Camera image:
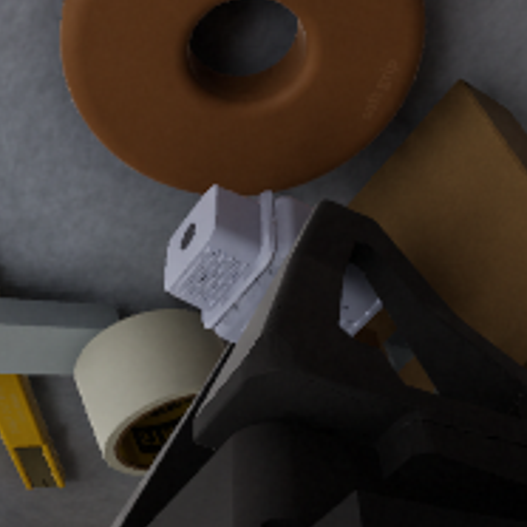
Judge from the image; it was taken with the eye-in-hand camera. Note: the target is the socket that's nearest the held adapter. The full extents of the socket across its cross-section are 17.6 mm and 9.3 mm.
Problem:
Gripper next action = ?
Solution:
Swing the held adapter's back end 6 degrees toward the camera, pivoting on its leading end. Roll it 4 degrees counterclockwise, as seen from its back end. Then slide it straight in.
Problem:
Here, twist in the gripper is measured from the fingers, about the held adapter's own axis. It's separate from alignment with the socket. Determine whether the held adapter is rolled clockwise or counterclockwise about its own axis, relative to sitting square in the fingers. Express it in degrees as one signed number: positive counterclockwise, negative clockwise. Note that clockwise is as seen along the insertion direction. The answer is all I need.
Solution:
-1
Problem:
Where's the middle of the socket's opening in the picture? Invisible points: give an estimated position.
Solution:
(414, 333)
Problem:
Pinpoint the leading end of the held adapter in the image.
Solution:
(394, 326)
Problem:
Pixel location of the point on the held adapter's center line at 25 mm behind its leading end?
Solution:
(305, 290)
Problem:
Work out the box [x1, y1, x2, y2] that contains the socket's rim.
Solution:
[386, 296, 445, 370]
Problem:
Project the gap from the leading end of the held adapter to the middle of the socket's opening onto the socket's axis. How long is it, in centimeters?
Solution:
0.6 cm
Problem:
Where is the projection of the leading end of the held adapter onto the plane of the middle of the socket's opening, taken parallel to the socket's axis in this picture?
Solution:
(413, 333)
